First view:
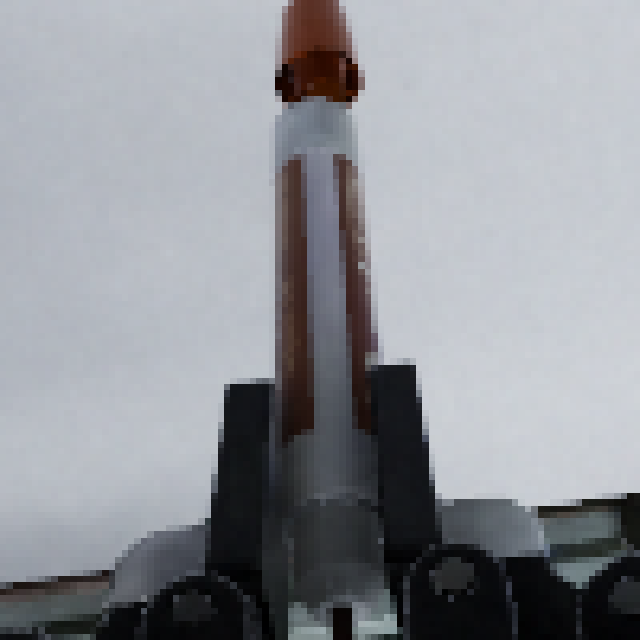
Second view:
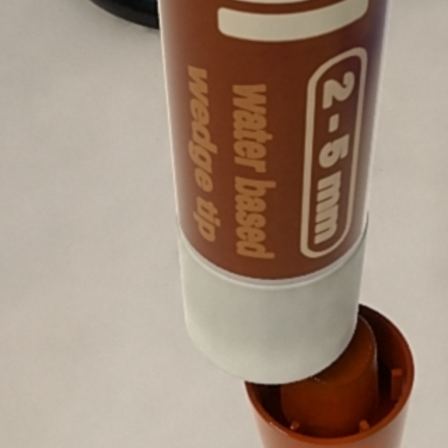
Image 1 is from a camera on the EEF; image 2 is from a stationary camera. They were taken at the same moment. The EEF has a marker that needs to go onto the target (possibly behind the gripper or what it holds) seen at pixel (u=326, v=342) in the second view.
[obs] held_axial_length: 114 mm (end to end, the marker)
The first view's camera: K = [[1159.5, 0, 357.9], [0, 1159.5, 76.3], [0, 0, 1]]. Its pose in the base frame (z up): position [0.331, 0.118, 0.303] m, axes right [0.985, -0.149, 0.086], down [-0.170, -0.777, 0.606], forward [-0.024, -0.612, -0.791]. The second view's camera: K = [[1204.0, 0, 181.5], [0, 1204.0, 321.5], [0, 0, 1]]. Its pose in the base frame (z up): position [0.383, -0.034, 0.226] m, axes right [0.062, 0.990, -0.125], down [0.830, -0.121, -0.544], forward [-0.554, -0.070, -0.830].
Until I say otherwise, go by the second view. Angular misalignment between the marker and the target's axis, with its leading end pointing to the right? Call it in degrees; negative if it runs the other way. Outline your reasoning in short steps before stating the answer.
Leading end at (270, 312)
30 mm back along its center line: (273, 103)
If it were straight, that would be at (247, 109)
The difference has a component of 26.6 px to the right
At about 12.29 px/mm, that's 26.6 / 12.29 = 2.2 mm
Its tail end leans asin(2.2 / 30) = 4° that way, so its leading end points to the left
So: -4

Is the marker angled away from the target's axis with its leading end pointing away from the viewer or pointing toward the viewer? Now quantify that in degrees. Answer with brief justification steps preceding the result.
If it were straight, the marker would be seen about 34° from end-on
It's seen about 35° from end-on
Its tail end leans 35 - 34 = 1° away from the viewer, so its leading end points toward the viewer
So: Toward, 1 degree

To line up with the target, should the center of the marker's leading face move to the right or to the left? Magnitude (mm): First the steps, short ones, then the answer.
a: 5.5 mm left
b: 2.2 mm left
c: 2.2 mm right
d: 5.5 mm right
Leading end at (270, 312), target at (326, 342)
Gap along the axis ≈ 3.3 mm
Pushed straight on, it lands at (272, 329)
Its miss has a component of 53.1 px to the left
Scale that way ≈ 9.67 px/mm
Offset = 53.1 / 9.67 = 5.5 mm
So: d

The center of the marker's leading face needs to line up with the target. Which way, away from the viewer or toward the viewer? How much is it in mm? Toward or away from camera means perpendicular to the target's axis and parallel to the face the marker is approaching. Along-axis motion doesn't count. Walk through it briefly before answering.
The second view: leading end at (270, 312), target at (326, 342)
The first view: leading end at (315, 132), target at (320, 100)
Let g be the gap along the axis, d the offset away from the second view's camera, and s the offset to the right in the second view
s ≈ -5.5 mm
In the second view it looks 3.3 mm out along the axis: 0.53 g + 0.85 d + 0.04 s = 3.3
In the first view it looks -1.8 mm across the axis (right is positive): -1.0 d - 0.05 s = -1.8
Solving: g = 3.3 mm, d = 2.1 mm
So: Toward, 2.1 mm

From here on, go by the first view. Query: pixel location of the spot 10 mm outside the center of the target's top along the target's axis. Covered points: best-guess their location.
(324, 132)

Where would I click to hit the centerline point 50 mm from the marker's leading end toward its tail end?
(325, 310)

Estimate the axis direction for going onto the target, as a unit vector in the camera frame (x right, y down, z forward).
[-0.09, -0.61, 0.79]

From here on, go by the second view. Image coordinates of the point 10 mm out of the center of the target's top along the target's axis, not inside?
(324, 287)

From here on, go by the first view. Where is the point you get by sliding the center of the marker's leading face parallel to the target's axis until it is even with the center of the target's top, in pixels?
(314, 122)

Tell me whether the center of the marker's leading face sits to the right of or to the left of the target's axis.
Left

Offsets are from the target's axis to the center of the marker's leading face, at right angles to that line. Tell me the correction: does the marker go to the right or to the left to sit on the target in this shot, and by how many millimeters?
To the right, 1.8 millimeters
